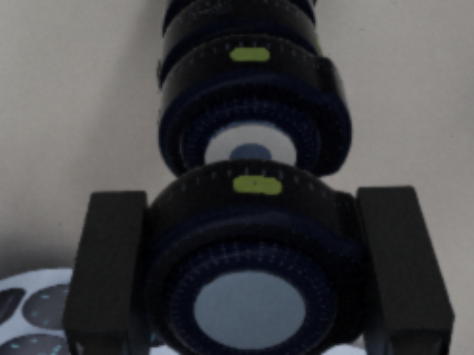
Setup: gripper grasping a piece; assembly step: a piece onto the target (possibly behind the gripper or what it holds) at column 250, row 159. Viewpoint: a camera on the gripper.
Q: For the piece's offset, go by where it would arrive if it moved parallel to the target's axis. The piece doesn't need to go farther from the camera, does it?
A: Yes, it does.
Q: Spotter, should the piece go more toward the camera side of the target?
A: No
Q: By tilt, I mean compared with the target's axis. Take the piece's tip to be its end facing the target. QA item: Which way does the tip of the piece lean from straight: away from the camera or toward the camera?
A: The tip leans 8° away from the camera.
